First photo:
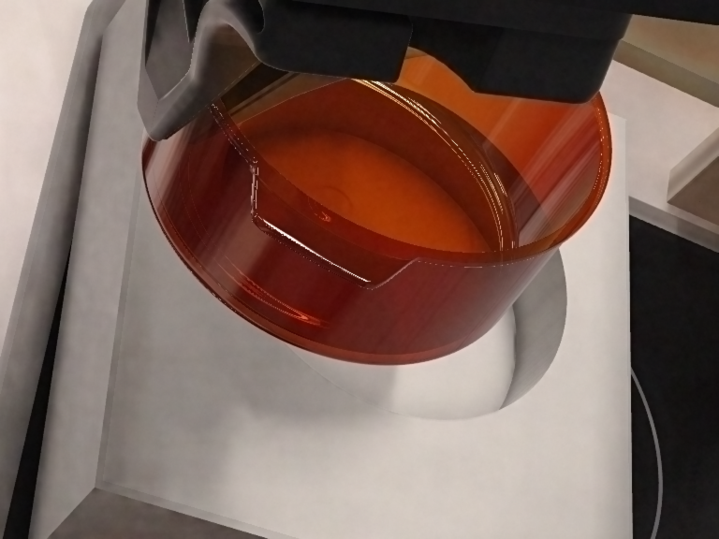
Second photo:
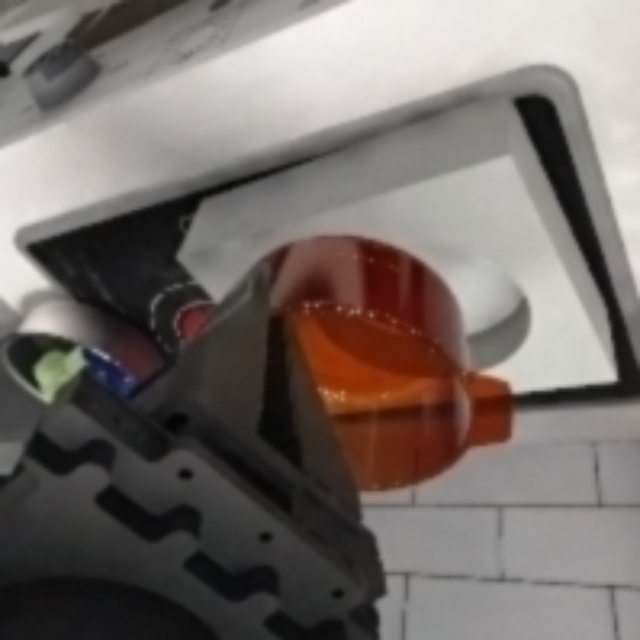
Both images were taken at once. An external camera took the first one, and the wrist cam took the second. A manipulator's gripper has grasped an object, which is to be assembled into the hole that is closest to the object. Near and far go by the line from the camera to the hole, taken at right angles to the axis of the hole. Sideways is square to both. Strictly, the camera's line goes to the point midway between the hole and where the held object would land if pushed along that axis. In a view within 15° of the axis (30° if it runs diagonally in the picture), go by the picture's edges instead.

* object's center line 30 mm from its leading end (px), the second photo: (336, 388)
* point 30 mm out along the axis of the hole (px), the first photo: (470, 169)
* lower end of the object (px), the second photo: (346, 321)
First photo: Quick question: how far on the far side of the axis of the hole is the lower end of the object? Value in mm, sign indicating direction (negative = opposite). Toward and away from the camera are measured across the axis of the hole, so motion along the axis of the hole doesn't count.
-24.4
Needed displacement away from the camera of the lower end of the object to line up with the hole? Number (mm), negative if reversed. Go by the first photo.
24.4
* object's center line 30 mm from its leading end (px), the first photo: (389, 107)
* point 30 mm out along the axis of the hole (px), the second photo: (408, 382)
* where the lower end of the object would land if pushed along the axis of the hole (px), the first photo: (285, 255)
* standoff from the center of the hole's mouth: 20.1 mm
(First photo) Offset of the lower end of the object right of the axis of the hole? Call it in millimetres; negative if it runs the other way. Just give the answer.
-15.3
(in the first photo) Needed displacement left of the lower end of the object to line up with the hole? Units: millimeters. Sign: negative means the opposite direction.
-15.3
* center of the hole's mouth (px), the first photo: (399, 242)
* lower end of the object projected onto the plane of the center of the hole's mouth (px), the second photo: (354, 279)
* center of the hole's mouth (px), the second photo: (415, 315)
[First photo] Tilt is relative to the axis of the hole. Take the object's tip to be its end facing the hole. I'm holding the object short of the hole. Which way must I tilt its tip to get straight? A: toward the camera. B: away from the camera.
B
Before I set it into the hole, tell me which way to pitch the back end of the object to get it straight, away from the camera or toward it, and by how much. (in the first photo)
Toward the camera by 2.4°
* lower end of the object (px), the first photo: (330, 205)
